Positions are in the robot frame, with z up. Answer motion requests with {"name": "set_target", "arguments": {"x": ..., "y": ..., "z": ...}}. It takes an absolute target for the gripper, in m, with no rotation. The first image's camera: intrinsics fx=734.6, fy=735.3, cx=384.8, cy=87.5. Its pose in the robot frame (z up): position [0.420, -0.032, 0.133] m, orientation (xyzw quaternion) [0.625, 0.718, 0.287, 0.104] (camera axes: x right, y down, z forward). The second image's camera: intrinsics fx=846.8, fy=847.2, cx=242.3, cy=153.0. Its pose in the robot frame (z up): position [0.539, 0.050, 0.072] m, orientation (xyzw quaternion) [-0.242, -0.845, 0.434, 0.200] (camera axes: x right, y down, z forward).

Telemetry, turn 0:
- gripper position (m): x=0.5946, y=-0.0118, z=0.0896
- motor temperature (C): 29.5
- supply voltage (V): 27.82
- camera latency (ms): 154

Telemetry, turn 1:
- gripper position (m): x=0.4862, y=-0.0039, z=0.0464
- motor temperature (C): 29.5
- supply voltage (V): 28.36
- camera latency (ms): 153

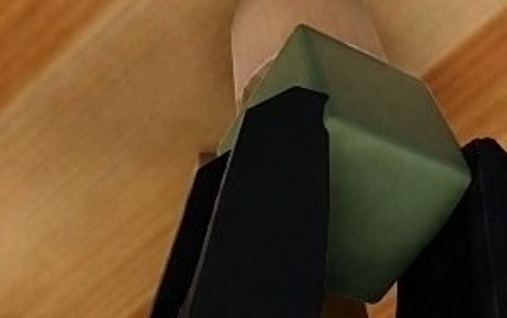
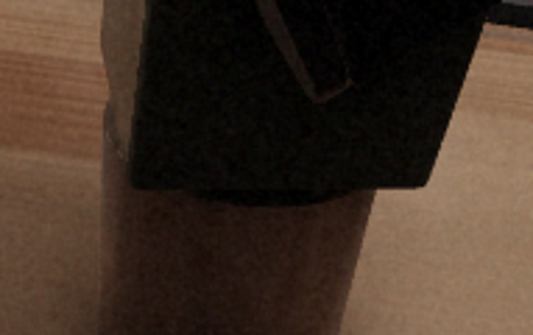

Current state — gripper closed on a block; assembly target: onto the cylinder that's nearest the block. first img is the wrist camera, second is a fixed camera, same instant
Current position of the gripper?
x=0.4862, y=-0.0039, z=0.0464
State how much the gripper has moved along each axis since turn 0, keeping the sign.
x=-0.1084, y=0.0079, z=-0.0432
